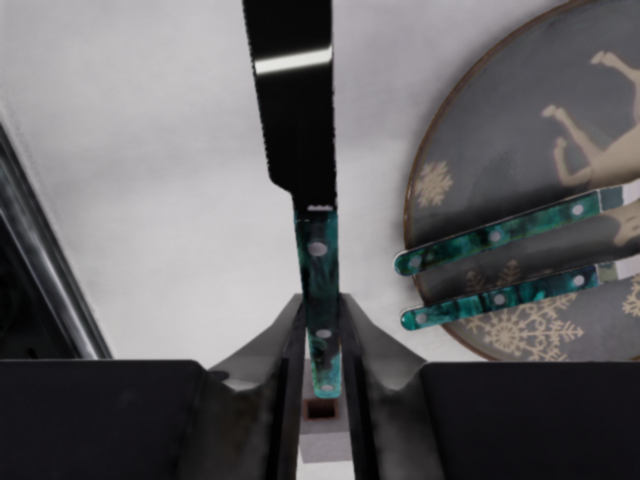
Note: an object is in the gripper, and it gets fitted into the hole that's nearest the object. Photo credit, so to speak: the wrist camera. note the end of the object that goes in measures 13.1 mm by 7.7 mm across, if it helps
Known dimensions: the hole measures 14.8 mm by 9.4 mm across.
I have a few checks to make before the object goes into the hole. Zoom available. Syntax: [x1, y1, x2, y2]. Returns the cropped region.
[270, 330, 370, 430]
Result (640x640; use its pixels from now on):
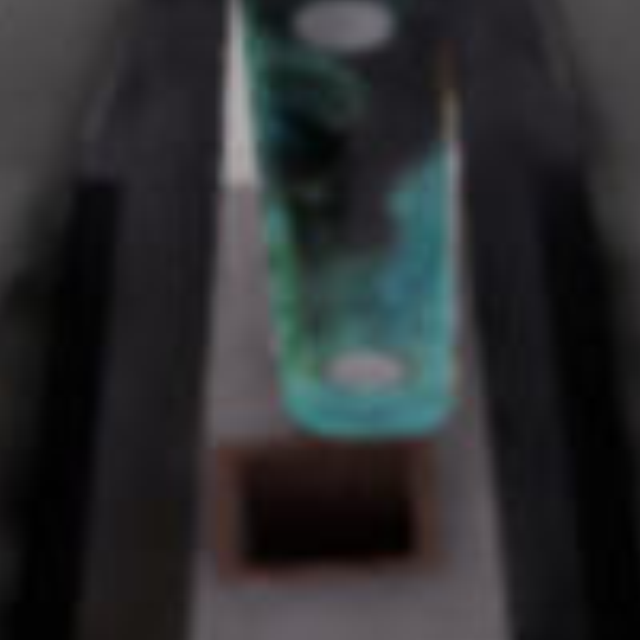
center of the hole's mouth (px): [324, 505]
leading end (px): [372, 395]
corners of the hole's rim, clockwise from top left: [232, 454], [411, 443], [419, 558], [234, 570]
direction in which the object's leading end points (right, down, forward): [0.04, 0.71, 0.70]
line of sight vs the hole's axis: 23 deg
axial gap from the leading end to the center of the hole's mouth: 0.015 m
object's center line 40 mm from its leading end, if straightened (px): [352, 126]
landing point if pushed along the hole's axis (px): [378, 479]
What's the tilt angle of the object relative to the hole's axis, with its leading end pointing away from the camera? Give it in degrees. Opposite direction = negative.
+1
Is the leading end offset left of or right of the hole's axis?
right
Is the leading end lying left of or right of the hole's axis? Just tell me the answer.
right
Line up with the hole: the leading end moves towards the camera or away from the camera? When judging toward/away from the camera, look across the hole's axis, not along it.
towards
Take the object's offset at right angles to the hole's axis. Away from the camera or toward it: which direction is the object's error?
Away from the camera.
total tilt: 1 deg
